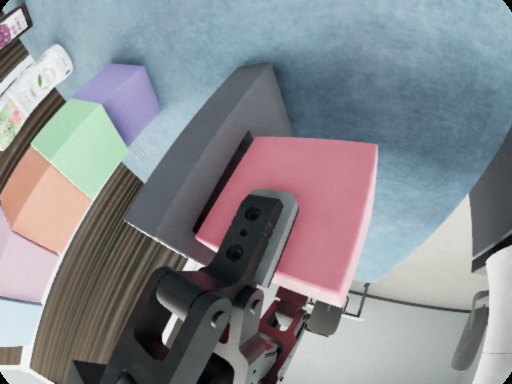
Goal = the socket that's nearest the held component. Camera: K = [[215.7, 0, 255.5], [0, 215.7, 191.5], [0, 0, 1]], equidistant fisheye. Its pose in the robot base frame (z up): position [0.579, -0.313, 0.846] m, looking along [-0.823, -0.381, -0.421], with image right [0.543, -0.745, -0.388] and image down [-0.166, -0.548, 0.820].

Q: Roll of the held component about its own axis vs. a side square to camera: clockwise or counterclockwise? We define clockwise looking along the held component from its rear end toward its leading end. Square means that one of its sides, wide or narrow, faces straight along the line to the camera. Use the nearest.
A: Clockwise
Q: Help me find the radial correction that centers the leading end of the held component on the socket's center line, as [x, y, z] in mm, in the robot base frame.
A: [0.9, 1.3, -3.2]
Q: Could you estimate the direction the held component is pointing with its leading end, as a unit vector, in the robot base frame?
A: [-0.86, 0.50, -0.06]
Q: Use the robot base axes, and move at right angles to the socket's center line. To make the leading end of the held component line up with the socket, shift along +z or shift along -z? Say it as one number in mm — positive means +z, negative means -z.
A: -3
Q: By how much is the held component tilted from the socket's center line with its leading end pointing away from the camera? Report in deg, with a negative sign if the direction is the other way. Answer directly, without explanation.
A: 4
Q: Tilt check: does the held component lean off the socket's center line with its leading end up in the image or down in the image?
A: Up
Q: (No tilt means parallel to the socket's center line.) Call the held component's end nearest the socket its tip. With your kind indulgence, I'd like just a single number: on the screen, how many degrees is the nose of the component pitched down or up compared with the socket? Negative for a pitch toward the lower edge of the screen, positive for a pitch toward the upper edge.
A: +2°
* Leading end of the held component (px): (252, 212)
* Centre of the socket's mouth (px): (246, 205)
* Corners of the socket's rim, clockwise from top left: (248, 129), (277, 191), (245, 267), (191, 230)
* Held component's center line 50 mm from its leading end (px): (326, 232)
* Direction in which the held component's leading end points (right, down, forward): [-0.82, -0.18, 0.54]
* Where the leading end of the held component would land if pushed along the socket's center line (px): (245, 210)
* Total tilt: 5°
